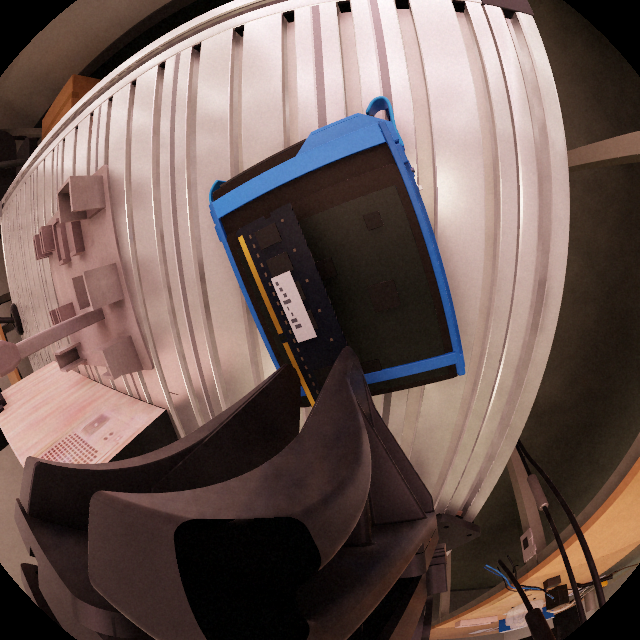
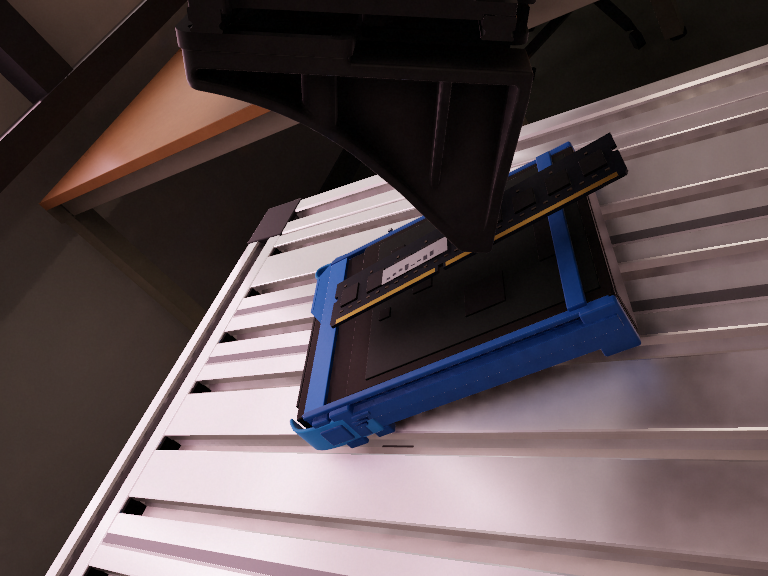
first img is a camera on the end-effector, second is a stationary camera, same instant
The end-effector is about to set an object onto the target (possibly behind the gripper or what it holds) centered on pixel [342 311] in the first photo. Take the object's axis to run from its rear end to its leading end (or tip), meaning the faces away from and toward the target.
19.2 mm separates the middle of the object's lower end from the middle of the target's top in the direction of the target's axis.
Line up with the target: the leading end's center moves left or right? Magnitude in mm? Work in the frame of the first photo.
right, 8.6 mm
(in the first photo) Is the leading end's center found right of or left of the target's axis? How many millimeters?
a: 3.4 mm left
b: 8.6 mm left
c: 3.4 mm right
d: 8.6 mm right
b
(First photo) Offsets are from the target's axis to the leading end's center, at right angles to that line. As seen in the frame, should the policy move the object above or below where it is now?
Above
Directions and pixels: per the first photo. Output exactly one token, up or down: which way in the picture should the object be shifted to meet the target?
up
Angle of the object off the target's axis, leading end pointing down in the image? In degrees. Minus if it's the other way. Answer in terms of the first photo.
3
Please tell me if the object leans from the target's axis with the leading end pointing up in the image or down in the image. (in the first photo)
down
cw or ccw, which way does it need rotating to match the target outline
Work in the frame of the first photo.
cw
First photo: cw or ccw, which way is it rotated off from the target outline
ccw
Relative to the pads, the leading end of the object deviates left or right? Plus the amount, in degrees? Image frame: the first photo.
Unclear from this view: somewhere between 28° left and 4° right. I'd look again from closer, or from another side.
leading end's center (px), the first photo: (317, 347)
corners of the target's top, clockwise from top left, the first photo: (228, 253), (406, 180), (459, 372), (295, 405)
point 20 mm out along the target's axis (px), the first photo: (334, 324)
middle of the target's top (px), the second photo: (467, 259)
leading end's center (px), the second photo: (464, 239)
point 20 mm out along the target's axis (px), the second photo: (444, 228)
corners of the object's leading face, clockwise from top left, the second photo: (340, 287), (612, 137), (631, 175), (332, 331)
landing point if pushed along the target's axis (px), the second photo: (487, 270)
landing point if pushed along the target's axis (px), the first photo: (326, 332)
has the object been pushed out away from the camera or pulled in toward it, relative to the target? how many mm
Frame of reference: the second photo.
pulled in toward the camera, 15.0 mm
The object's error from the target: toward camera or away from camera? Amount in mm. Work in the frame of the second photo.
Toward camera, 15.0 mm.
